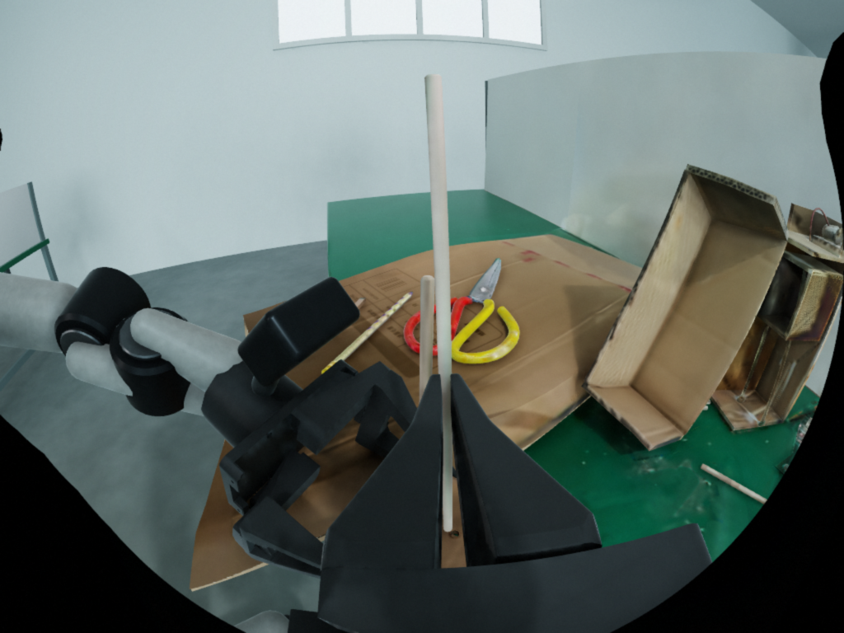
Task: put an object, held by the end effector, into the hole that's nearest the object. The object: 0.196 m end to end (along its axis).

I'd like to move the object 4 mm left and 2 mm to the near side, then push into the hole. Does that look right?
Not yet. That move goes the wrong way. Shift the object 4 mm right and 2 mm to the near side. Then guide it straight in.
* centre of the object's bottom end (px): [447, 528]
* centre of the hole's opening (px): [454, 533]
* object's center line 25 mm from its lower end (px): [447, 503]
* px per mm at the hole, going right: 1.9
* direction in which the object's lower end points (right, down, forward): [0.05, 0.88, 0.48]
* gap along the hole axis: 3 mm
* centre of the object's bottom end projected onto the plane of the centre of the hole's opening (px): [447, 530]
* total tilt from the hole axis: 1°
